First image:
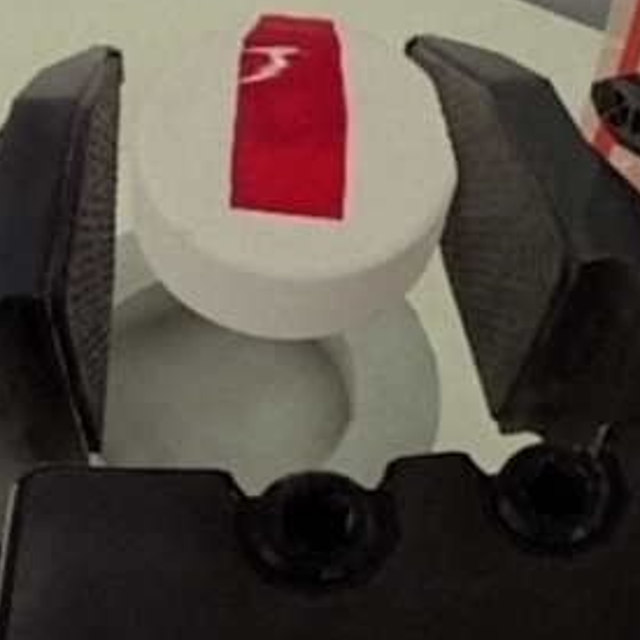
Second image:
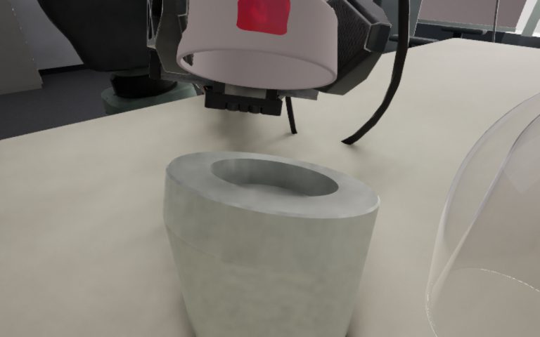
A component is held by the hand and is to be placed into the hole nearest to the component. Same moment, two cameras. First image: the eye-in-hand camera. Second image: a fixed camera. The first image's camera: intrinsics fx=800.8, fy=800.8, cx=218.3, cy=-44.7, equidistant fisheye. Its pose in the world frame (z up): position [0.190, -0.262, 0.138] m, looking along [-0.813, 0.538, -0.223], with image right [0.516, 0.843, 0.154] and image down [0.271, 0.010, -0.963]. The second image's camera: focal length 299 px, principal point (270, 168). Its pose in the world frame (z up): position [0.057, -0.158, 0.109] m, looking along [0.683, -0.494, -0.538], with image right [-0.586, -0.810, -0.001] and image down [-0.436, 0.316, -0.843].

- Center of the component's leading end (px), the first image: (289, 196)
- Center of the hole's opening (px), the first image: (215, 380)
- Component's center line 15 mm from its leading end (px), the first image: (299, 125)
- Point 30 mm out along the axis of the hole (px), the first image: (206, 261)
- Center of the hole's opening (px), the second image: (274, 174)
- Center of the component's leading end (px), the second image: (257, 74)
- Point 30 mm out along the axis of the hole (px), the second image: (289, 78)
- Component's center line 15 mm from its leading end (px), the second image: (262, 14)
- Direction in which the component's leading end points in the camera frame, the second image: [-0.09, 0.99, 0.08]
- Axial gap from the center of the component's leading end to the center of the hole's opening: 28.8 mm
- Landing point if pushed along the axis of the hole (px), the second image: (242, 180)
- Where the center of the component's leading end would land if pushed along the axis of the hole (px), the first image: (283, 316)

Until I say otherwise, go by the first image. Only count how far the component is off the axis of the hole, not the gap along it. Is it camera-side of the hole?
No.

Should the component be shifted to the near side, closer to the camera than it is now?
Yes

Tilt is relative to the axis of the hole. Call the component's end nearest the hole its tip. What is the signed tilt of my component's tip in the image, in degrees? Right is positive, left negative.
-2.6°

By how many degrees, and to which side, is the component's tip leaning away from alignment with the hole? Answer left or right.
2.6 degrees, left

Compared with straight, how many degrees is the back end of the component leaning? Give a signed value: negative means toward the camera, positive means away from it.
-8.7°

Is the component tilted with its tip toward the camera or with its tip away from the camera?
It's tilted 8.7° with its tip away from the camera.
